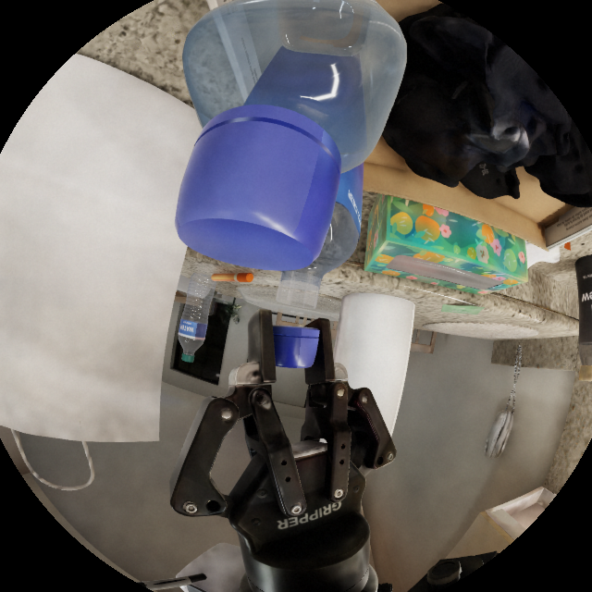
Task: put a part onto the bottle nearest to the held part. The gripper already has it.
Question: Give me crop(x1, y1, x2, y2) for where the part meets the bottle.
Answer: crop(220, 280, 330, 390)
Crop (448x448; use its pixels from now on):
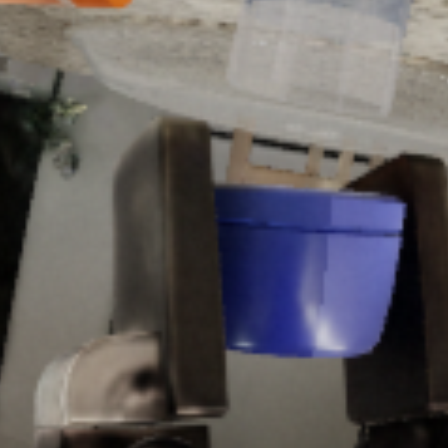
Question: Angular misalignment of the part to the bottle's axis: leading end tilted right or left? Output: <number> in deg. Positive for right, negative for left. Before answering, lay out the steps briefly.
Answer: Leading end at (292, 190)
20 mm back along its center line: (281, 332)
If it were straight, that would be at (264, 329)
The difference has a component of 16.9 px right
At about 7.18 px/mm, that's 16.9 / 7.18 = 2.4 mm
Its rear end leans asin(2.4 / 20) = 7° that way, so its leading end points left
Answer: -7
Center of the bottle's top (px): (309, 97)
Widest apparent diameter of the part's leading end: 226 px
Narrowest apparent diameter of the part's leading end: 8 px
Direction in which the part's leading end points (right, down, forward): [0.07, -0.98, 0.17]
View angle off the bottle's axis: 83°
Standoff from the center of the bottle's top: 14.2 mm
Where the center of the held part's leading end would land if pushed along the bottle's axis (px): (311, 90)
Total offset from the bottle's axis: 7.7 mm
